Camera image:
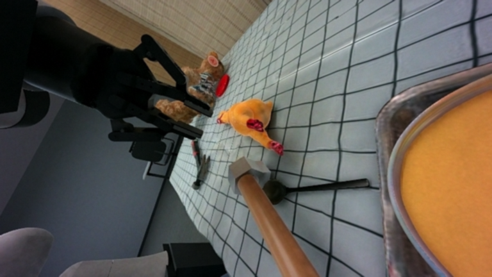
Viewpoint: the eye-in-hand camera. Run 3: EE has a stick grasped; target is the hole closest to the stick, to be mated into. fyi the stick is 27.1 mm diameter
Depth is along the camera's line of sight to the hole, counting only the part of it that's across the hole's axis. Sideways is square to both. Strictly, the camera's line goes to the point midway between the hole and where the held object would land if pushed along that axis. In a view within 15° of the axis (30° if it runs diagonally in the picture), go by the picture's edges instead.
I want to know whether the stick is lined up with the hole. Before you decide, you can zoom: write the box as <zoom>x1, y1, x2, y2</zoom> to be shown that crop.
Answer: <zoom>220, 130, 320, 230</zoom>
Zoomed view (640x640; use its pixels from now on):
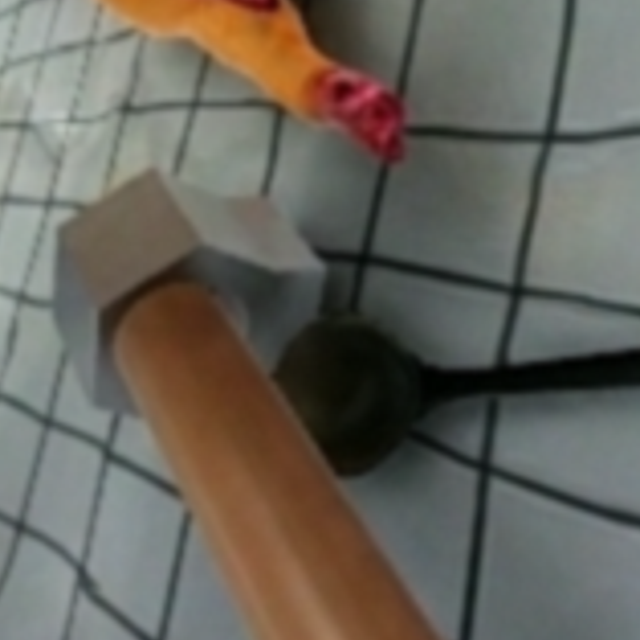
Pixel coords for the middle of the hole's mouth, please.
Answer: (191, 341)
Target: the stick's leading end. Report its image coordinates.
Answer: (167, 330)
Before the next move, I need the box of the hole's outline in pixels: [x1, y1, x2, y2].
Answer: [132, 288, 248, 391]
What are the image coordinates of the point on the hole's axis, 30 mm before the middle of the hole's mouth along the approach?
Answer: (244, 431)
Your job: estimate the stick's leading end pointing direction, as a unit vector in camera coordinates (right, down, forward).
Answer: [-0.37, -0.41, 0.83]
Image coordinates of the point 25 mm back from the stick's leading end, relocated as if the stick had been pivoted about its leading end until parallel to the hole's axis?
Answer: (210, 406)
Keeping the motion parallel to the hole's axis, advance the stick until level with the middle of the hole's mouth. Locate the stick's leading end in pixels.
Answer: (160, 318)
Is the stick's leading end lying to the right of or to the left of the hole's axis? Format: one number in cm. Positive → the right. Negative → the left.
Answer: -0.36
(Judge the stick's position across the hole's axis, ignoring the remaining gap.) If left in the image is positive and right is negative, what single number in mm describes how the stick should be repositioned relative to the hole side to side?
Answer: -3.6 mm
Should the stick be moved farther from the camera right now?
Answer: Yes
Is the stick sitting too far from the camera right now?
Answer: No
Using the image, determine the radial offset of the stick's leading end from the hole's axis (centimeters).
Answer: 1.22
